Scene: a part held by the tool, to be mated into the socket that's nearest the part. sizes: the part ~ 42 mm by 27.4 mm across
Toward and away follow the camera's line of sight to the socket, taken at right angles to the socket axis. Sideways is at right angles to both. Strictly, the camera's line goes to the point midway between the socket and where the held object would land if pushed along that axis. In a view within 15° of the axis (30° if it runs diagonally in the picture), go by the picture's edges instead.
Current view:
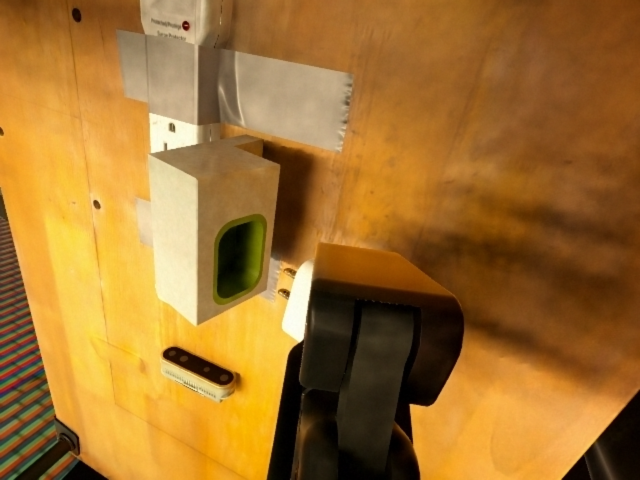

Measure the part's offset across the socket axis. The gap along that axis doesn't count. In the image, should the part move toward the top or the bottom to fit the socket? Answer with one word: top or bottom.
bottom

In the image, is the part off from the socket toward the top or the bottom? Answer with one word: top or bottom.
top
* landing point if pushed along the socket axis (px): (247, 257)
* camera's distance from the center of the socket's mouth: 20.7 cm

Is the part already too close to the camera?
No

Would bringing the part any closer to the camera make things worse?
No
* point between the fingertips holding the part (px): (334, 303)
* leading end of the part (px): (282, 279)
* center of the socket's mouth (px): (240, 260)
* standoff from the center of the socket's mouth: 28.5 mm
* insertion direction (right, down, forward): [-0.77, -0.39, 0.50]

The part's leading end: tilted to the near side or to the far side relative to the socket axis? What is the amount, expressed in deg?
0 deg

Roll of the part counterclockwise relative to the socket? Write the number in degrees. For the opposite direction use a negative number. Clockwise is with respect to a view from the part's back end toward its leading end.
-11

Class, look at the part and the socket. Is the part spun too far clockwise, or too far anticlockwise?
clockwise

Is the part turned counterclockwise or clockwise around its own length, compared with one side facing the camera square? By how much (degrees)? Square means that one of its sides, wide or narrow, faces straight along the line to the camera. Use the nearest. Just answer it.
counterclockwise, 30 deg

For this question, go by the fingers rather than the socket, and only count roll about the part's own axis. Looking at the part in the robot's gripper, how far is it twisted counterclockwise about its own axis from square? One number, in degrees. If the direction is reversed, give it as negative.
-10
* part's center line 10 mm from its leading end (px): (296, 288)
